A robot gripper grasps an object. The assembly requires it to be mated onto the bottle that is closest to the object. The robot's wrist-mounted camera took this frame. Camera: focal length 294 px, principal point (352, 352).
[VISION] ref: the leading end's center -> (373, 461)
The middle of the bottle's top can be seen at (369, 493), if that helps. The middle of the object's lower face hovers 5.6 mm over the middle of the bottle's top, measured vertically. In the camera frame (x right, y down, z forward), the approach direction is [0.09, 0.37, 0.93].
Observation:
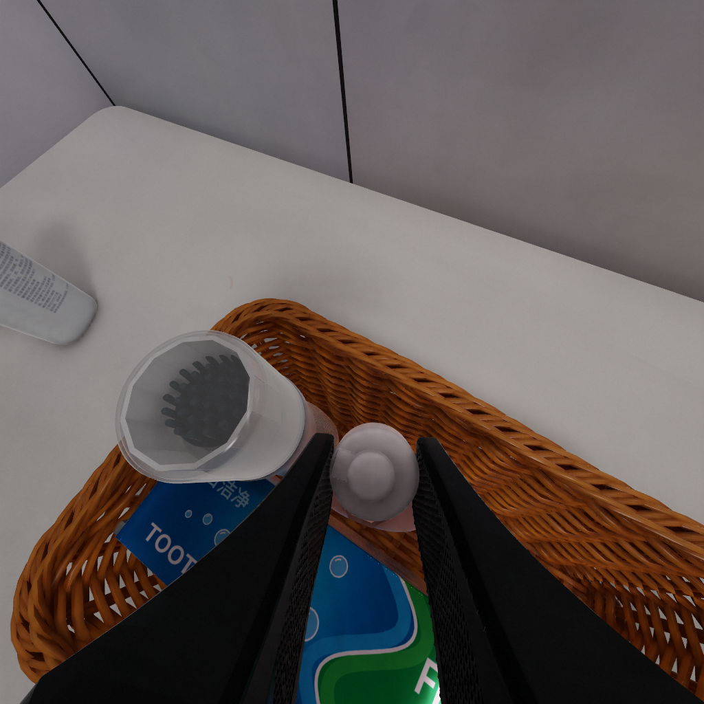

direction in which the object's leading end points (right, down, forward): [0.07, 0.13, 0.99]
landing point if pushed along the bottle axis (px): (374, 462)

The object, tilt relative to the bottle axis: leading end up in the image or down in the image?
up

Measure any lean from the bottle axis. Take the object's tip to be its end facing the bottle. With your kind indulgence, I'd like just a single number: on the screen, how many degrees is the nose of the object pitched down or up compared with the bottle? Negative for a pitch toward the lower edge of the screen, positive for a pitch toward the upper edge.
+14°

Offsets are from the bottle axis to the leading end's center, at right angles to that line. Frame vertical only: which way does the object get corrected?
Toward the bottom
